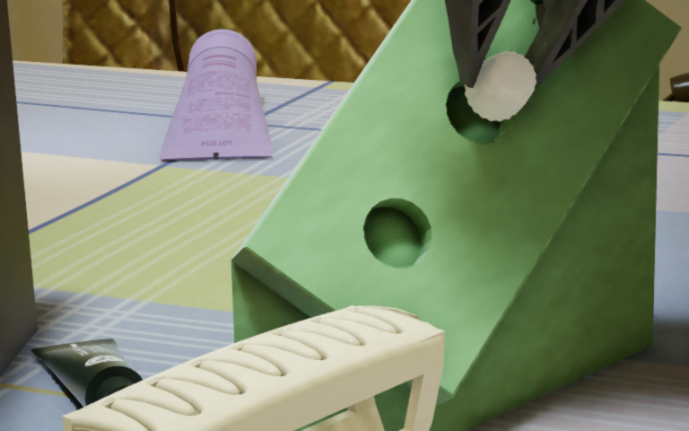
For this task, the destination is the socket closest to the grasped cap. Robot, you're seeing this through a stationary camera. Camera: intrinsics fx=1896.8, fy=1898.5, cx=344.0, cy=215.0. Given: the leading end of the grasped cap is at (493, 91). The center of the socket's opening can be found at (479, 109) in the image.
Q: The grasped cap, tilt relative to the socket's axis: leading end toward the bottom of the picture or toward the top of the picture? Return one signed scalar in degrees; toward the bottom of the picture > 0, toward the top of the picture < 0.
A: -1

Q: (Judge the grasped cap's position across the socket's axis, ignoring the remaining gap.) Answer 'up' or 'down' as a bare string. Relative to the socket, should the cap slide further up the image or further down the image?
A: down

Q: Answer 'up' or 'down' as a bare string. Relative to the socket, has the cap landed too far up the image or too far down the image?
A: up

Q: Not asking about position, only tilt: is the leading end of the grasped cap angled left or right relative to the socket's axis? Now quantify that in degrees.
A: 0 degrees
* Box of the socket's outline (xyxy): [446, 76, 511, 142]
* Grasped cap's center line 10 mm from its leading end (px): (508, 79)
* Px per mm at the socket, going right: 3.8
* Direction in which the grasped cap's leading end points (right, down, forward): [-0.28, 0.23, 0.93]
